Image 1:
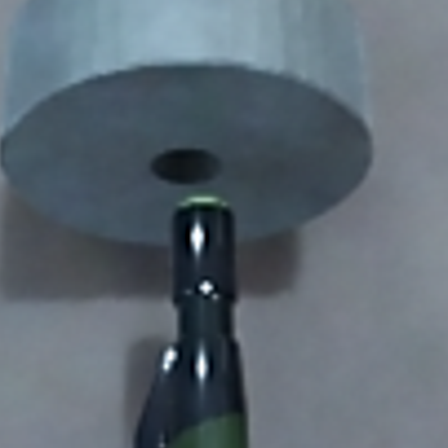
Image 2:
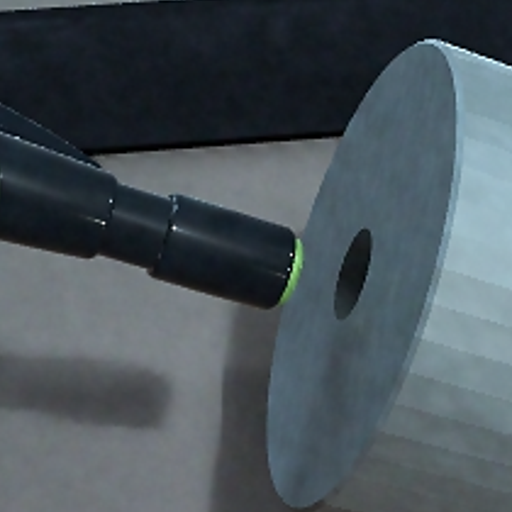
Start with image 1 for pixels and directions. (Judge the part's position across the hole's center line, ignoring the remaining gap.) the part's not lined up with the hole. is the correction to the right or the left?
to the left
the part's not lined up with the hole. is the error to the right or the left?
to the right
